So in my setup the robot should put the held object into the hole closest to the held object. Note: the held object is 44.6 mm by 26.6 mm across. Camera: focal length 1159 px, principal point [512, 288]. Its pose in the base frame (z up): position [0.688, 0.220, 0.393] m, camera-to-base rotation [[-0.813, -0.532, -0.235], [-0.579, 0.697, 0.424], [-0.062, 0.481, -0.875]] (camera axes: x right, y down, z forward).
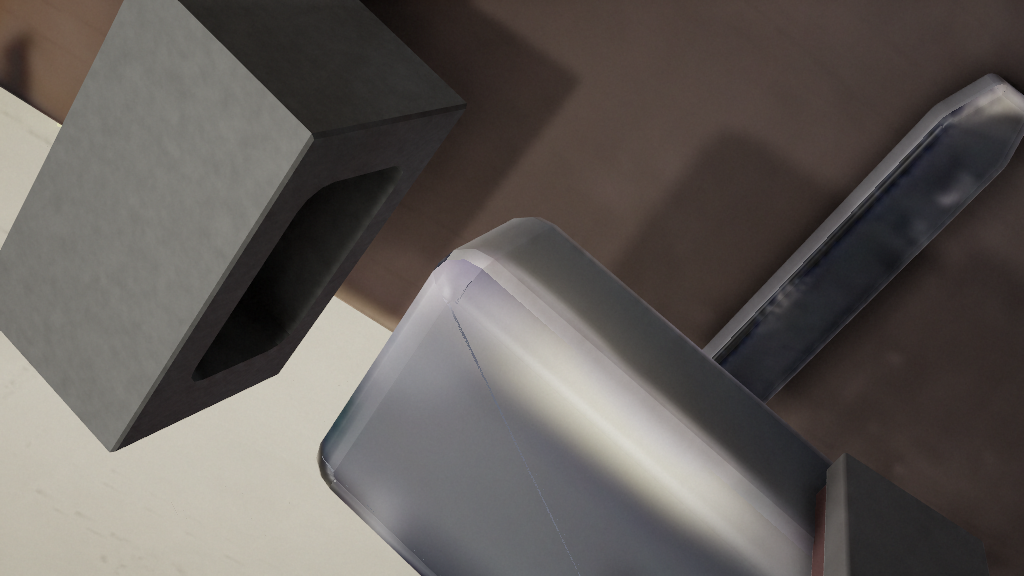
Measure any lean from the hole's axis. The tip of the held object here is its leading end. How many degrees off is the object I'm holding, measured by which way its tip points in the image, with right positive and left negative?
-3°
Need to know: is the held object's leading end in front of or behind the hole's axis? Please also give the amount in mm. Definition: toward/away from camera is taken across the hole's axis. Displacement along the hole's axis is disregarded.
In front, 29.0 mm
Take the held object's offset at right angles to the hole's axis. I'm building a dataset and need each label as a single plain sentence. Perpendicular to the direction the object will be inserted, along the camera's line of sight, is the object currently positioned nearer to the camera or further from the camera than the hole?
It is positioned nearer to the camera.
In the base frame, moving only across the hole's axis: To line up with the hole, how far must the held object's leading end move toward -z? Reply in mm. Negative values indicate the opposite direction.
+19.2
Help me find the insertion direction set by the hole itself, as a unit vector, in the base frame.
[0.90, 0.00, -0.44]
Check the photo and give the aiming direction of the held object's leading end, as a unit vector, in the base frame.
[0.91, 0.05, -0.42]
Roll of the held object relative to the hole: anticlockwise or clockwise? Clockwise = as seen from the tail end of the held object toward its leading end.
Anticlockwise
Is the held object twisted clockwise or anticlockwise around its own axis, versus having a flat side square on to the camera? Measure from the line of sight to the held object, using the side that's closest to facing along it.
Anticlockwise
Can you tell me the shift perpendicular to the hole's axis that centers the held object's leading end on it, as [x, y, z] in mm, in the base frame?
[-9.5, 20.6, -19.2]
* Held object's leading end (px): [412, 332]
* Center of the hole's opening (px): [297, 274]
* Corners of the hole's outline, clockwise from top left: [313, 187], [412, 161], [285, 343], [181, 389]
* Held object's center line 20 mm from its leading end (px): [519, 429]
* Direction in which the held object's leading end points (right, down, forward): [-0.74, -0.65, 0.17]
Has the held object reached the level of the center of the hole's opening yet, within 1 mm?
No
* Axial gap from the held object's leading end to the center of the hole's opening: 27.0 mm
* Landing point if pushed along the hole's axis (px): [283, 200]
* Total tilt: 3°
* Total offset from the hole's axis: 29.7 mm
